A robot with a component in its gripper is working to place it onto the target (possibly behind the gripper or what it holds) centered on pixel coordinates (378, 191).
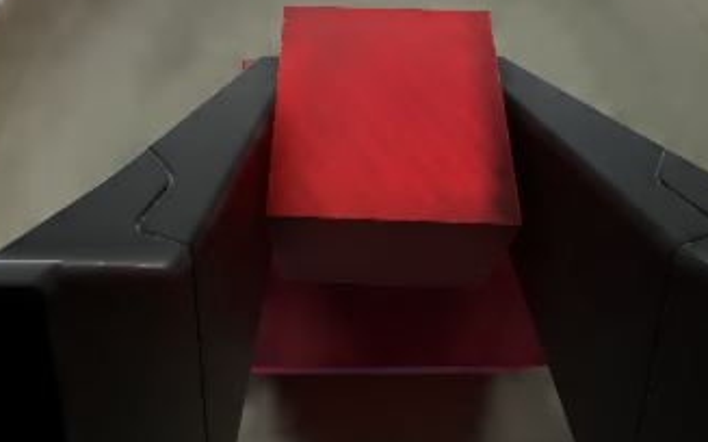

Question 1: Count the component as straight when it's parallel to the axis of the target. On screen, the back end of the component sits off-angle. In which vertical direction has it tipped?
Up
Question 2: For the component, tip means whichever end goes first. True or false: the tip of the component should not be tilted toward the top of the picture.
False
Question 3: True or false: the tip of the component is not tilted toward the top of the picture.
True
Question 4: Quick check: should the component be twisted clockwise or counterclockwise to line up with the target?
counterclockwise
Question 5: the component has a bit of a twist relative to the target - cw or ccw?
cw
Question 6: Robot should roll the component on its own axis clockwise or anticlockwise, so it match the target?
anticlockwise
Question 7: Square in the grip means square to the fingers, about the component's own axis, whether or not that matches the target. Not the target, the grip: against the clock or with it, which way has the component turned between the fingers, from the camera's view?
with
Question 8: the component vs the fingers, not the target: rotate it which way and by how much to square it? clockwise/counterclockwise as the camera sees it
counterclockwise, 2°
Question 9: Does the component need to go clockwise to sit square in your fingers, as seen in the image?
No
